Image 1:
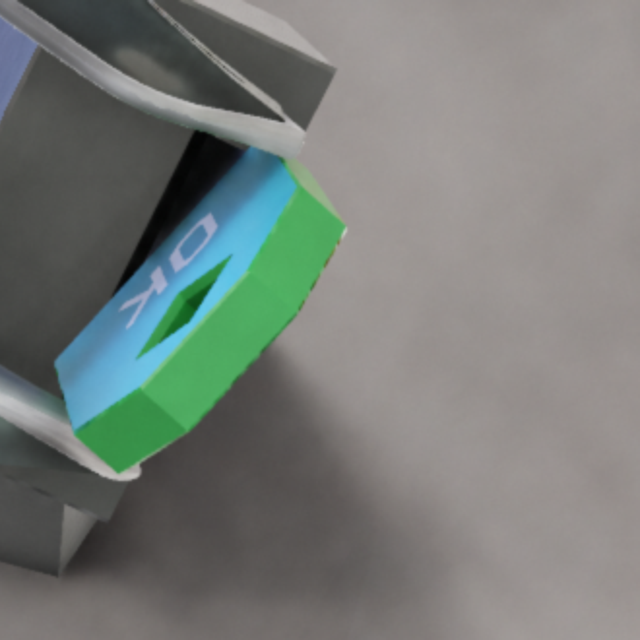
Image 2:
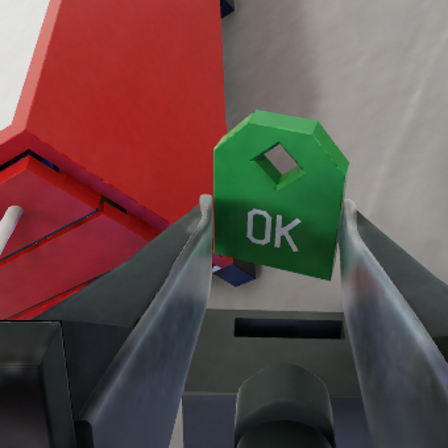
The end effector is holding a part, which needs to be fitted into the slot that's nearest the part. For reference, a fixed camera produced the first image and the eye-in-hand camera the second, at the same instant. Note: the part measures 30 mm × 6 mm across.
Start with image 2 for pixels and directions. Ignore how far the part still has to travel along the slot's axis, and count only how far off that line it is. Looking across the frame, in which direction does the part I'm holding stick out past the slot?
To the left.

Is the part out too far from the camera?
No

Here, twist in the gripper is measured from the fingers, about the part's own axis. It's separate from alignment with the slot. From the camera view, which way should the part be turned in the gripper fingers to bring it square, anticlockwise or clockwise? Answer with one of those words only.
anticlockwise

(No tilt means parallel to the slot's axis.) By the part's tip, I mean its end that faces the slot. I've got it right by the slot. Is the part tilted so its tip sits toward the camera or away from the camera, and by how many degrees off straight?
Tip away from the camera, 4.6°

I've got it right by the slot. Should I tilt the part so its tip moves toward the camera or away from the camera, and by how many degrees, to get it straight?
Tip toward the camera, 4.6°

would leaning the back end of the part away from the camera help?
yes

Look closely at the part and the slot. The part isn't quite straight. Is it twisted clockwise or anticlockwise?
clockwise
